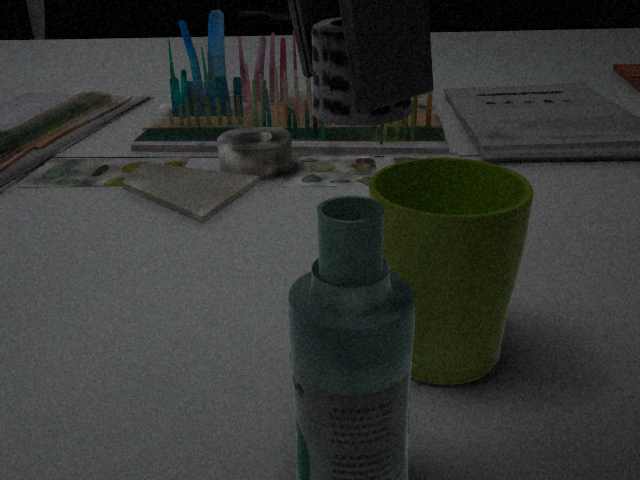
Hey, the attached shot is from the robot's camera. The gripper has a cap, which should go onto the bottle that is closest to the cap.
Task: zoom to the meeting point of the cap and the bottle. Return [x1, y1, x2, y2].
[250, 20, 490, 260]
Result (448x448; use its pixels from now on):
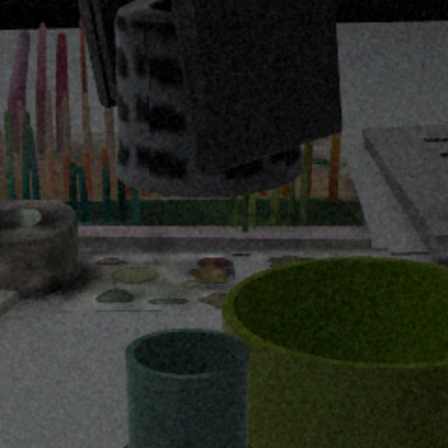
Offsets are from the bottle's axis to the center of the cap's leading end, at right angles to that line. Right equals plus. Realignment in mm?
-3.4 mm
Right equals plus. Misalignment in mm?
3.4 mm
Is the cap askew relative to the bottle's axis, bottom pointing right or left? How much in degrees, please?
1° right
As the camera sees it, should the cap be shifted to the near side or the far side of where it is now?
the far side
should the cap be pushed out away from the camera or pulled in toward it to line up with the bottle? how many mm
pushed out away from the camera, 2.7 mm
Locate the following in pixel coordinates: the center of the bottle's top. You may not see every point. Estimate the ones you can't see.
(187, 352)
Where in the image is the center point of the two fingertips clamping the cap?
(209, 110)
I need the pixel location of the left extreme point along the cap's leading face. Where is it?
(115, 172)
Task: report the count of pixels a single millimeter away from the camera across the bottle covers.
2.5
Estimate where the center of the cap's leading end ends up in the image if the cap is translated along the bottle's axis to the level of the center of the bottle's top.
(208, 358)
